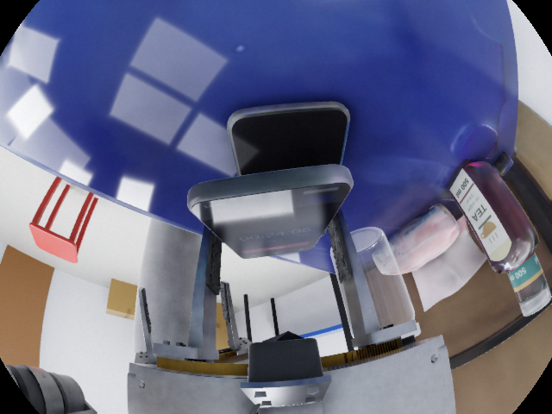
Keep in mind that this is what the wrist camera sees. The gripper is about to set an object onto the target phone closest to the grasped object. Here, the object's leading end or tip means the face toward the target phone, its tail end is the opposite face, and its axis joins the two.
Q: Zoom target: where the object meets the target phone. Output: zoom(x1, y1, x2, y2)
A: zoom(70, 0, 370, 300)
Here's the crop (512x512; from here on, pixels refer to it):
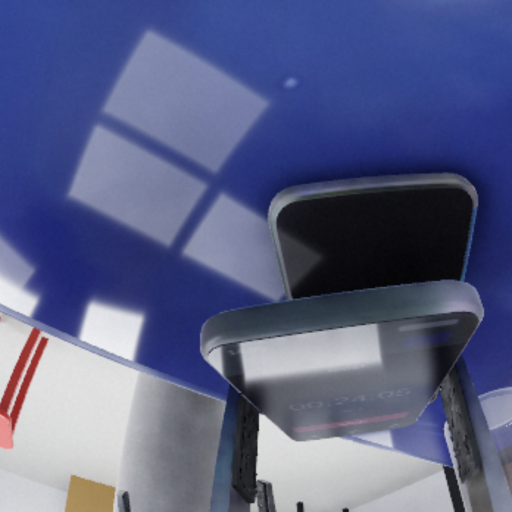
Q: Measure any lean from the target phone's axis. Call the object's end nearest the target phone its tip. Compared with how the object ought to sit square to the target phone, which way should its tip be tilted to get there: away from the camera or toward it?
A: Away from the camera
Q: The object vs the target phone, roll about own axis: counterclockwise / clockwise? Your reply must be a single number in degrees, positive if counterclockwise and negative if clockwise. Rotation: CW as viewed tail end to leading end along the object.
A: +1
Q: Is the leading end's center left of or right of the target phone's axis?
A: left
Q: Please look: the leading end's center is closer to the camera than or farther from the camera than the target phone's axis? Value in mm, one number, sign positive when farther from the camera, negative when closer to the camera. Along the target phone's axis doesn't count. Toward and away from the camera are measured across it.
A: -7
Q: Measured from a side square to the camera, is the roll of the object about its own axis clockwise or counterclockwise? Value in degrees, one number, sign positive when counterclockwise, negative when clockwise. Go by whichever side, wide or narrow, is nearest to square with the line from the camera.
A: -1
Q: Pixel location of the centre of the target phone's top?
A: [378, 336]
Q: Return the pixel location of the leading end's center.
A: [348, 383]
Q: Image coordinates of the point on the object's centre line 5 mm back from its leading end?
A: [349, 394]
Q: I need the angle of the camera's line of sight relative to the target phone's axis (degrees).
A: 50°
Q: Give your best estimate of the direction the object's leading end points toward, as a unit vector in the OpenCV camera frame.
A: [-0.14, -0.91, 0.38]
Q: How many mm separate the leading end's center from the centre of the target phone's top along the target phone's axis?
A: 29 mm
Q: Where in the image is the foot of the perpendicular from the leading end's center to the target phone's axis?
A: [390, 384]
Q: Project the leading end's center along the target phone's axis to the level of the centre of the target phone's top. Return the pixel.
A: [340, 334]
